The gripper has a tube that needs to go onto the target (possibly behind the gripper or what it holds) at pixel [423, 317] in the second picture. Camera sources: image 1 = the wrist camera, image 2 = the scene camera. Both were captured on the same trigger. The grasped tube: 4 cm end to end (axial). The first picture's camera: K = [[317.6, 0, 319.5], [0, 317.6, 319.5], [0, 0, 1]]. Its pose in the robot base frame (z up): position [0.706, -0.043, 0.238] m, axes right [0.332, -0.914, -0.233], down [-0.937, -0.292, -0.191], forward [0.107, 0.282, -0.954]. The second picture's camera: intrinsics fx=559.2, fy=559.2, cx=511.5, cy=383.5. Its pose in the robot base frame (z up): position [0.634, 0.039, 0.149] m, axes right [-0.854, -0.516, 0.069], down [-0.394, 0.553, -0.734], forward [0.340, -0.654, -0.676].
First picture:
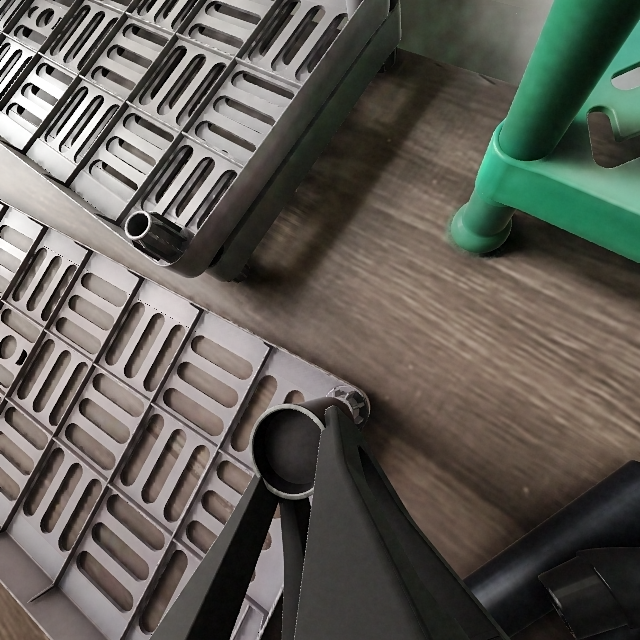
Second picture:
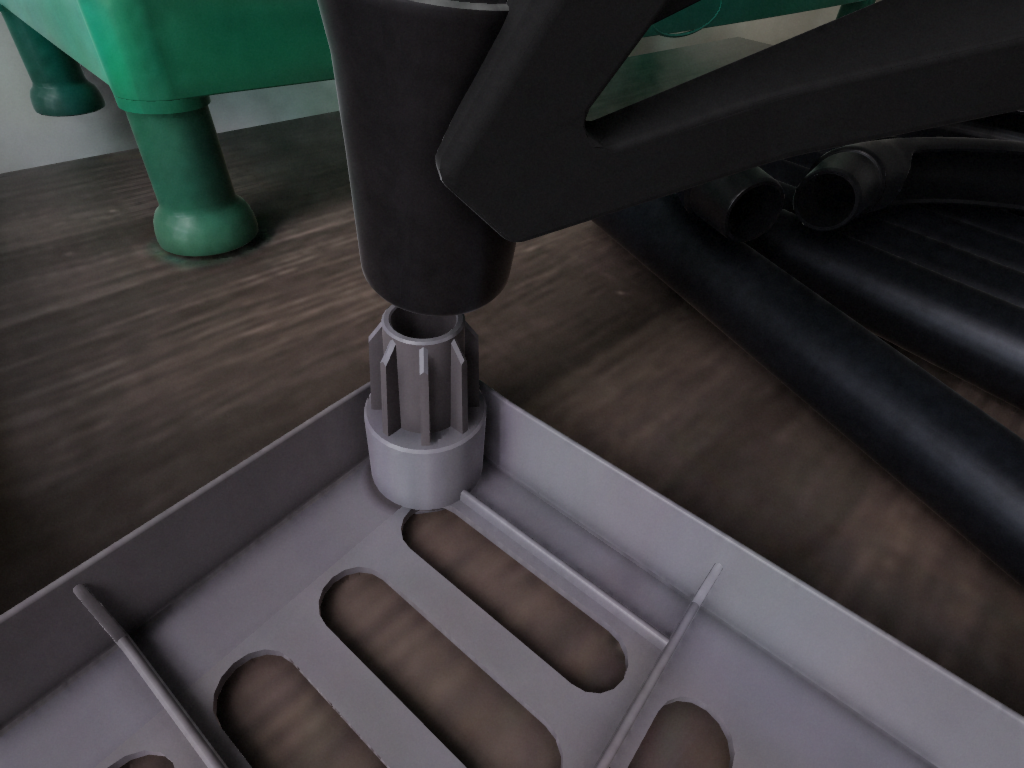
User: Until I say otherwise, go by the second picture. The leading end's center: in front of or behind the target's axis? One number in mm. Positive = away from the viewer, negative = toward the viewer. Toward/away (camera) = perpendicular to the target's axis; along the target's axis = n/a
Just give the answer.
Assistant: -2.7
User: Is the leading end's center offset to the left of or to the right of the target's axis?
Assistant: right
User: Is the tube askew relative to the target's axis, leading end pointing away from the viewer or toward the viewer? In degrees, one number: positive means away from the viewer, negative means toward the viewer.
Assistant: 7
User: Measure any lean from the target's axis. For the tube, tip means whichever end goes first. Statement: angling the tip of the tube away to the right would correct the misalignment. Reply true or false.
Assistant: true
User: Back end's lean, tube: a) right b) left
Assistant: a
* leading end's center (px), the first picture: (329, 423)
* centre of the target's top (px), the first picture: (338, 413)
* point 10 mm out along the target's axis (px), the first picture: (333, 415)
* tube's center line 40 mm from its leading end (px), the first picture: (288, 451)
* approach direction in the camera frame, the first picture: [0.23, 0.19, 0.95]
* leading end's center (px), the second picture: (436, 270)
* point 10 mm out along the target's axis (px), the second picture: (420, 266)
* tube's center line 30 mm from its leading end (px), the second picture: (444, 64)
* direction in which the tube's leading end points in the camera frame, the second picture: [-0.13, 0.64, 0.76]
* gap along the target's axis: 10.9 mm
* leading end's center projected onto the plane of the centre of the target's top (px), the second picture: (438, 326)
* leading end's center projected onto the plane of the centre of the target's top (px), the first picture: (334, 420)
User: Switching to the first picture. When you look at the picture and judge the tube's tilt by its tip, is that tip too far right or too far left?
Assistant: The tip is too far right.
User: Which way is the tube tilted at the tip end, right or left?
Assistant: Right
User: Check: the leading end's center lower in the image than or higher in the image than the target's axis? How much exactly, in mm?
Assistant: lower, 3.2 mm
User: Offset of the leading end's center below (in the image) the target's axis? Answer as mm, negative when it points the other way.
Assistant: 3.2
